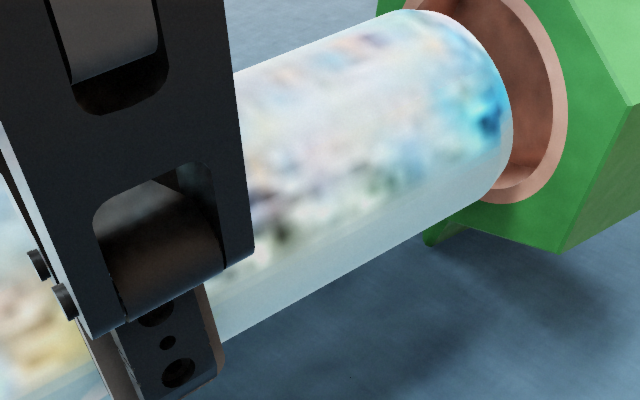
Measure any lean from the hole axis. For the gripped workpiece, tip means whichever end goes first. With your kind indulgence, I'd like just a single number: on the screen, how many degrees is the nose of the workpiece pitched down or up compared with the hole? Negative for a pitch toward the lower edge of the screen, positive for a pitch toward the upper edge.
+4°

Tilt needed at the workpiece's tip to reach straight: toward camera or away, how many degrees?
Away, 3°

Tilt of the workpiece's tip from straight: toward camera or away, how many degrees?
Toward, 3°

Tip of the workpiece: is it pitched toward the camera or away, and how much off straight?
Toward, 3°

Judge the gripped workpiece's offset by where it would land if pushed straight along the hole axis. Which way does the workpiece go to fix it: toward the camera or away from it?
Toward the camera, 5.4 mm.
